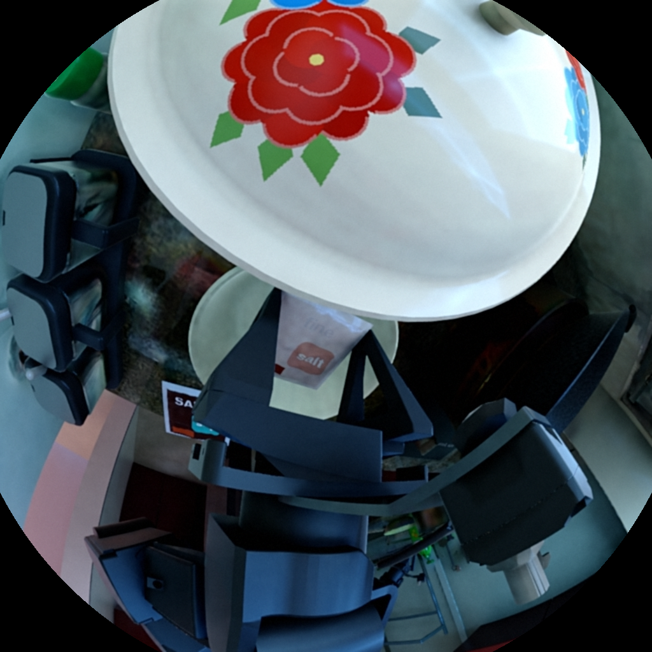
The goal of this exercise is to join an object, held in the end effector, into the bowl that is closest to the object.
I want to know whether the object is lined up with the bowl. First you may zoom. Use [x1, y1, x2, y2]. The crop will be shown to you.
[130, 120, 510, 500]
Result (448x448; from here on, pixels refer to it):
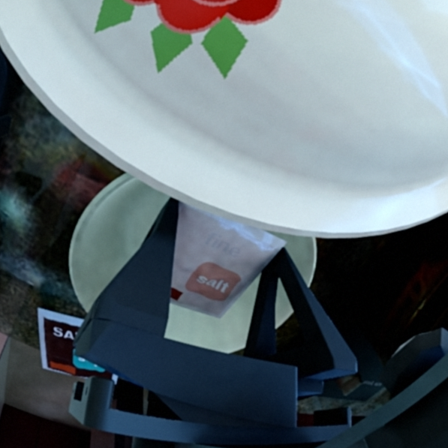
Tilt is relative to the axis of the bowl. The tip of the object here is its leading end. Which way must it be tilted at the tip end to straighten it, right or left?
left
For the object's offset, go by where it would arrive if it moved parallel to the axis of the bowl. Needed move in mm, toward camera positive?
-21 mm
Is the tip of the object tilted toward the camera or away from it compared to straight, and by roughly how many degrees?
Toward the camera, 5°
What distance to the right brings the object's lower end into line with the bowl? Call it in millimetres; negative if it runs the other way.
-6
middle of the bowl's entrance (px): (195, 283)
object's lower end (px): (203, 266)
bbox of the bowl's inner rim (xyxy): [74, 162, 312, 357]
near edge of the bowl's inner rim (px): (179, 162)
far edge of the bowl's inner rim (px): (208, 356)
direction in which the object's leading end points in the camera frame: [-0.14, -0.60, 0.79]
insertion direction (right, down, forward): [-0.17, -0.52, 0.83]
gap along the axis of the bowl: 12 mm
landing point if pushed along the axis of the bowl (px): (201, 254)
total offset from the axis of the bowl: 22 mm
